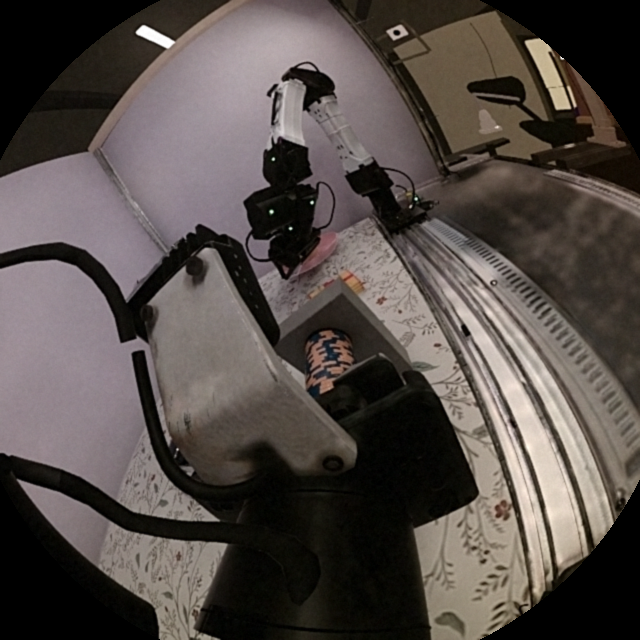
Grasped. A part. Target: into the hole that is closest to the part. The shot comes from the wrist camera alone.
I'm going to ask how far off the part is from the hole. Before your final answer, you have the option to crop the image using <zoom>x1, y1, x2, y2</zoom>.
<zoom>260, 290, 380, 410</zoom>
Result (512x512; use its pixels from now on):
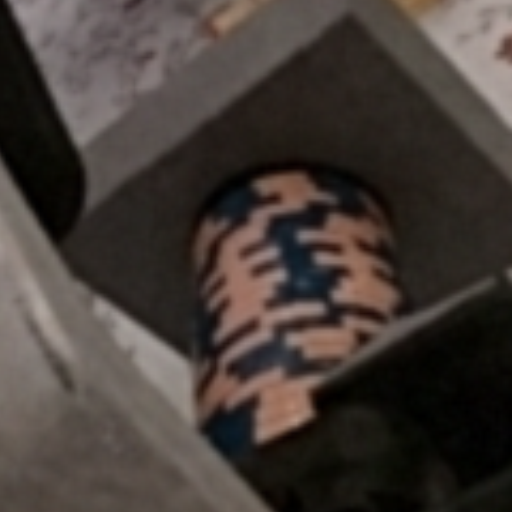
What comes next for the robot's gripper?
Swing the part's rear end 4° to the left and 9° further from the camera, pivoting on its leading end. Then guide it straight in.
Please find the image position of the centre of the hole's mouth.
(294, 242)
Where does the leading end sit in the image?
(293, 262)
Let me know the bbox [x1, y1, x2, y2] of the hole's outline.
[191, 159, 396, 314]
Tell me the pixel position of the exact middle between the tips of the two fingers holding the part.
(324, 416)
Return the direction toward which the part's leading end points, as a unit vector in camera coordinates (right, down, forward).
[-0.06, -0.44, 0.90]
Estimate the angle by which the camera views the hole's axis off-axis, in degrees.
41
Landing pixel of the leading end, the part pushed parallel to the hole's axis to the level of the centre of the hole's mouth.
(293, 241)
